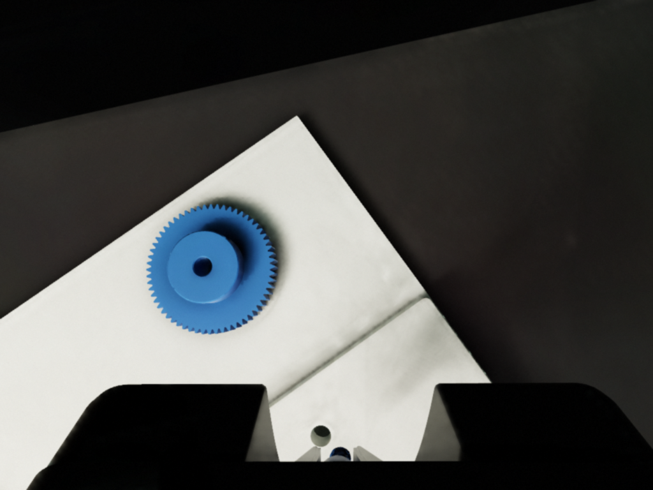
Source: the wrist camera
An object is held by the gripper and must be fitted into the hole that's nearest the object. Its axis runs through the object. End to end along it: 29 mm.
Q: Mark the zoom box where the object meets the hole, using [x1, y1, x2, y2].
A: [280, 370, 400, 490]
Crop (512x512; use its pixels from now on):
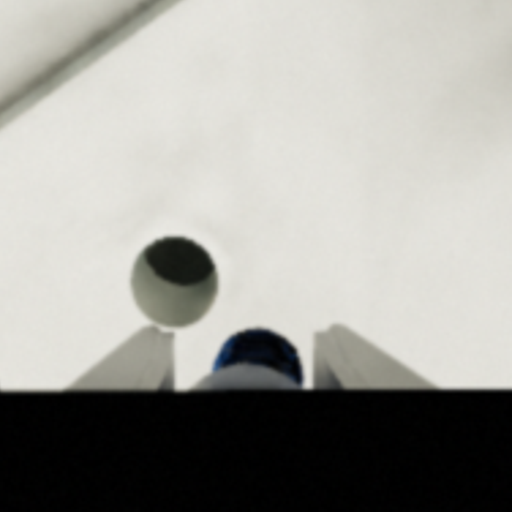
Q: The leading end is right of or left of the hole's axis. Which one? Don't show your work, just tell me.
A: right
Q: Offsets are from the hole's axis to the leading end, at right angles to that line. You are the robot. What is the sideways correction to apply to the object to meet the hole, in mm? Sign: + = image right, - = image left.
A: -9 mm
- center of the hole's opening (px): [174, 281]
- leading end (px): [258, 375]
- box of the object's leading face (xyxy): [212, 326, 304, 424]
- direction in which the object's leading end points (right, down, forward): [0.07, 0.19, 0.98]
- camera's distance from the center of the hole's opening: 21.2 cm
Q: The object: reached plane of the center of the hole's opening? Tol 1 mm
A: no
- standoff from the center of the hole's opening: 27 mm
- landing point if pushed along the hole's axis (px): [263, 284]
